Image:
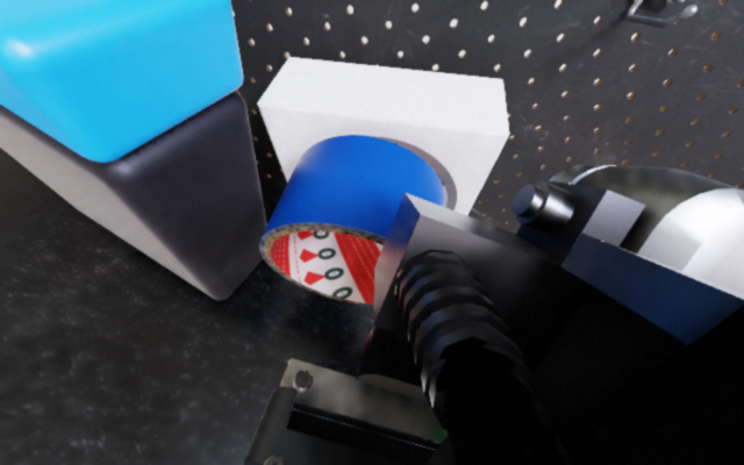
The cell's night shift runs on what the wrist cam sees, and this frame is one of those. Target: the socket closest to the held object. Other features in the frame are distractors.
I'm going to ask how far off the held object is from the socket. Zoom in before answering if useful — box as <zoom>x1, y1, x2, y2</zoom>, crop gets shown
<zoom>200, 0, 600, 400</zoom>
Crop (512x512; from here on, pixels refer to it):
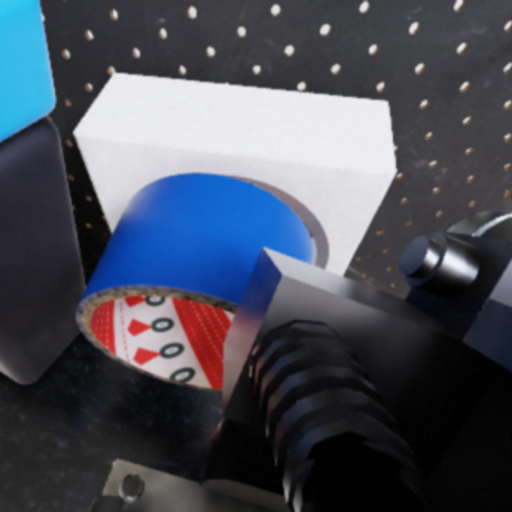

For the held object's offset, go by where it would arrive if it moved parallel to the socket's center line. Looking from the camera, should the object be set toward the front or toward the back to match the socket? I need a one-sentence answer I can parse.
It should be set toward the back.

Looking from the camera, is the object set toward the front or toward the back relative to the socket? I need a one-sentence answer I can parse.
It is set toward the front.
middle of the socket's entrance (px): (230, 253)
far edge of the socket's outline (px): (219, 295)
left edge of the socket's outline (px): (150, 234)
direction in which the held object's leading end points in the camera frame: [0.19, -0.83, 0.53]
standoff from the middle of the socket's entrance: 17.3 mm
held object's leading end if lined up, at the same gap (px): (224, 280)
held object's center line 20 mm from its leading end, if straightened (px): (206, 290)
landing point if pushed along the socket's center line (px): (222, 224)
